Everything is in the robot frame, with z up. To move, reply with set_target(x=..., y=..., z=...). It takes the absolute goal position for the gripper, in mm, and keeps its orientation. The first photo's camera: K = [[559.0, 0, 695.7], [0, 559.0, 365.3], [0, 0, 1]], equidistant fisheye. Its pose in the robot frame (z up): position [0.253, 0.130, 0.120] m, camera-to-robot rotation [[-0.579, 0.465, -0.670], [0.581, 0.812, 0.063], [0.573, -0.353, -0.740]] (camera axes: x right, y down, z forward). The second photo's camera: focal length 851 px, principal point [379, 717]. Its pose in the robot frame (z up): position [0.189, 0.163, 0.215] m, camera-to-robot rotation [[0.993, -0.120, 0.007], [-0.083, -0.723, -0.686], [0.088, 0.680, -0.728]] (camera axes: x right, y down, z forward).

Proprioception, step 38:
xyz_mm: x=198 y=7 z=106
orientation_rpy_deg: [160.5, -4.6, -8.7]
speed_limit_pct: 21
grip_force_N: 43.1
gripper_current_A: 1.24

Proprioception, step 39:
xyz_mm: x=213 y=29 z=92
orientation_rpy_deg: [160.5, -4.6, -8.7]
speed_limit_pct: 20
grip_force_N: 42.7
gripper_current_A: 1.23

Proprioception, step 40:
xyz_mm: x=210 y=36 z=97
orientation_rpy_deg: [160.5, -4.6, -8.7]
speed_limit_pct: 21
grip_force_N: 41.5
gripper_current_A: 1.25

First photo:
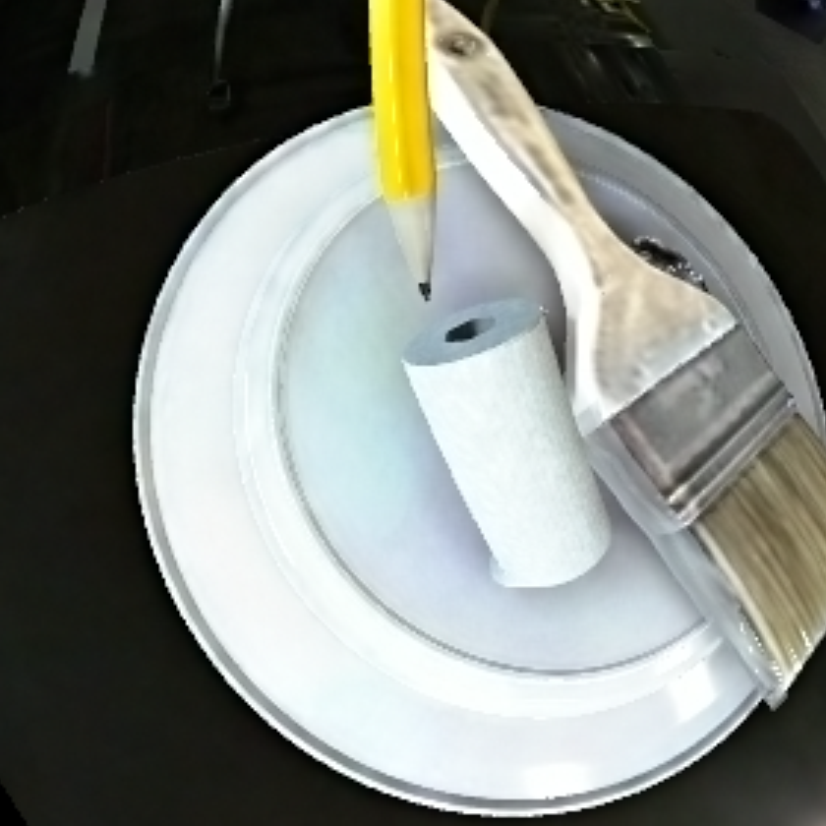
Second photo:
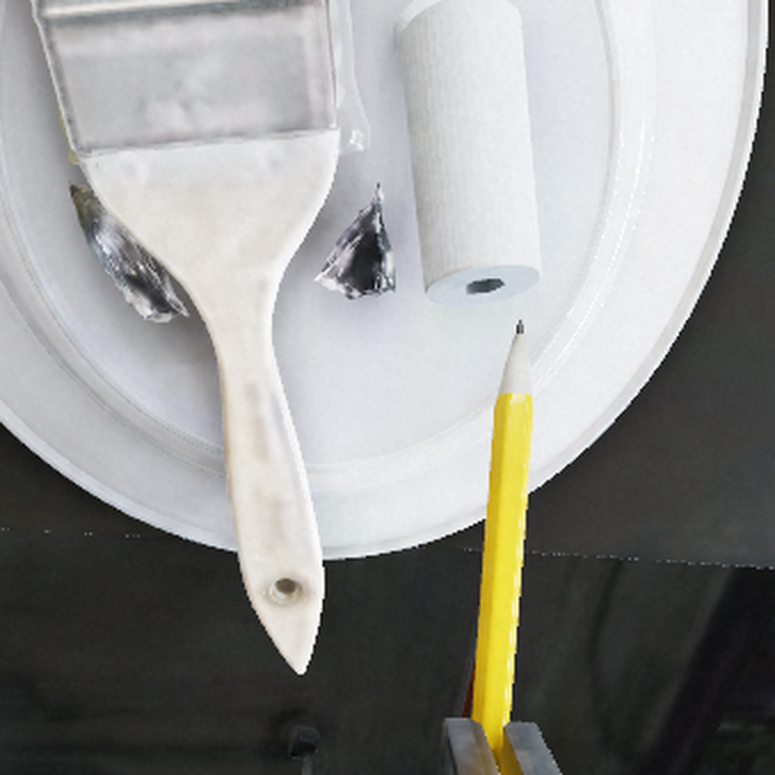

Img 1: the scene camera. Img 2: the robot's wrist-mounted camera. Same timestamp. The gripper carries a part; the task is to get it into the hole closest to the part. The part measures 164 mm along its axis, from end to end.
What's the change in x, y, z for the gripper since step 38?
x=12 y=29 z=-9
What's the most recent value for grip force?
41.5 N
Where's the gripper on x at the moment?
210
